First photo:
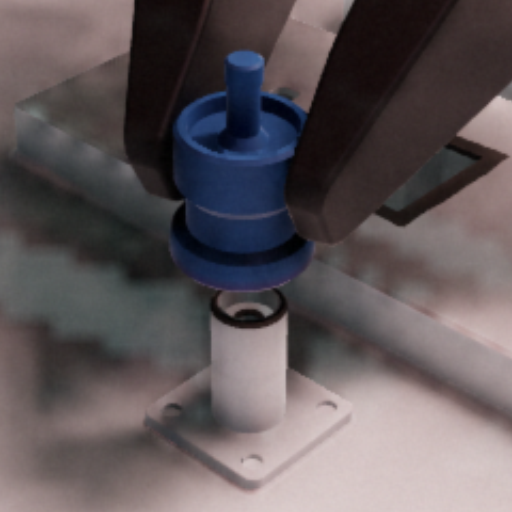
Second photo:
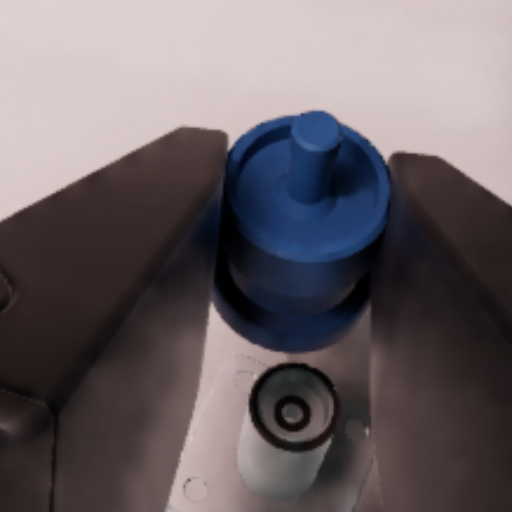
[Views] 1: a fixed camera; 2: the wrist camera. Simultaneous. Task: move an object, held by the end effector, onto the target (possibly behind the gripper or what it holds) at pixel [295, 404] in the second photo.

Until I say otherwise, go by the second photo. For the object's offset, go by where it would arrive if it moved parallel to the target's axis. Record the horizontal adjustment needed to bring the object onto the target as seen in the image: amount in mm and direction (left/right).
4 mm right
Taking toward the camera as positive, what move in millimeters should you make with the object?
6 mm
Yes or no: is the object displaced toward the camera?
No
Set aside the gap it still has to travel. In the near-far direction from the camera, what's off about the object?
It's too far from the camera.
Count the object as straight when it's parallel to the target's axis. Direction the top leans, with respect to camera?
Away from the camera.
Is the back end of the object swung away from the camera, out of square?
Yes
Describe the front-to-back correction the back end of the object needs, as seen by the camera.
Leaning toward the camera
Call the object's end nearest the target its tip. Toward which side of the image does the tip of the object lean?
Right
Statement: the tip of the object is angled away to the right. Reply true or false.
true
